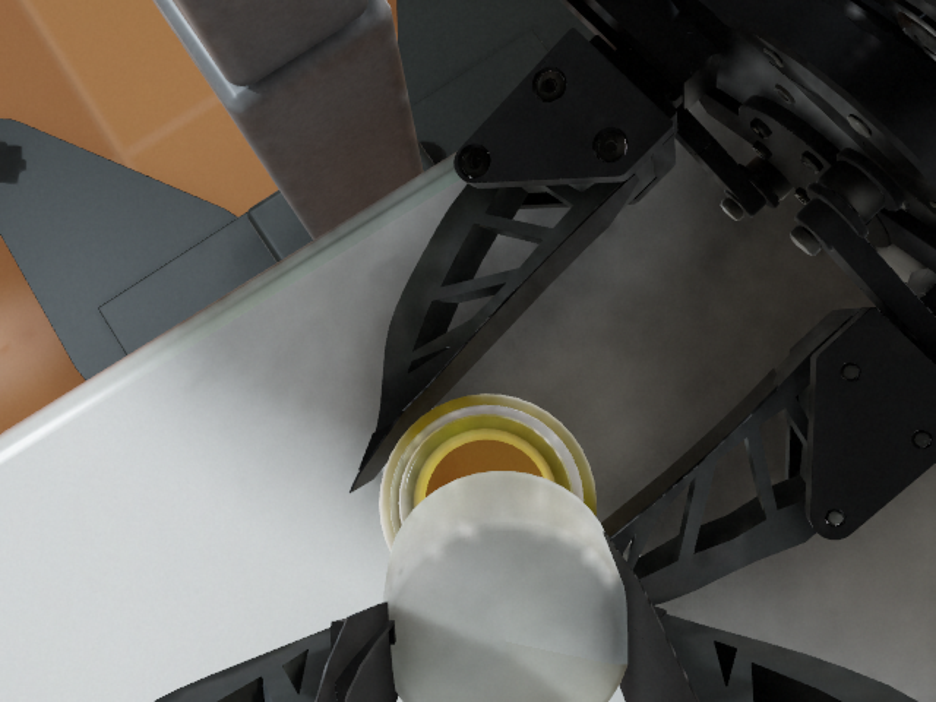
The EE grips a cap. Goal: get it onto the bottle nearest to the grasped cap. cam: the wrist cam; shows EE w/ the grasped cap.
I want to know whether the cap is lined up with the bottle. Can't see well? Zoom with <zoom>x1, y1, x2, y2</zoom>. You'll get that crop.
<zoom>210, 232, 680, 702</zoom>
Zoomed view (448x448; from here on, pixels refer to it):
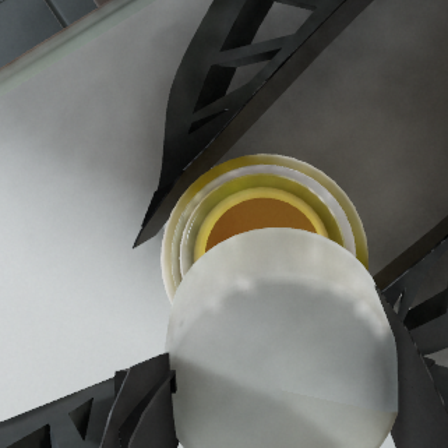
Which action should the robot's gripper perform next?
Swing the cap's rear end 22° toward the top of the picture, pivoting on its leading end. Shift the cap 1.5 mm to the left and 9.8 mm toward the top of the picture. Then push it straight on.
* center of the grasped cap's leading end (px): [277, 329]
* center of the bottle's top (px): [266, 260]
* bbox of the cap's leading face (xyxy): [168, 226, 385, 426]
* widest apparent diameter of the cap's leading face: 216 px
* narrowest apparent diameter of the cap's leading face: 198 px
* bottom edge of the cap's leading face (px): [276, 426]
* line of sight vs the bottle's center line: 0°
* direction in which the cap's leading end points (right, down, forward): [-0.01, -0.21, 0.98]
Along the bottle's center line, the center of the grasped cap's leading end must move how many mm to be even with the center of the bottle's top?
Can't tell exactly when looking along the axis: roughly 0 to 14 mm. A look from the side would settle it.
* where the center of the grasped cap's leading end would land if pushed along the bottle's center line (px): [276, 324]
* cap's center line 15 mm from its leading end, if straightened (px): [277, 338]
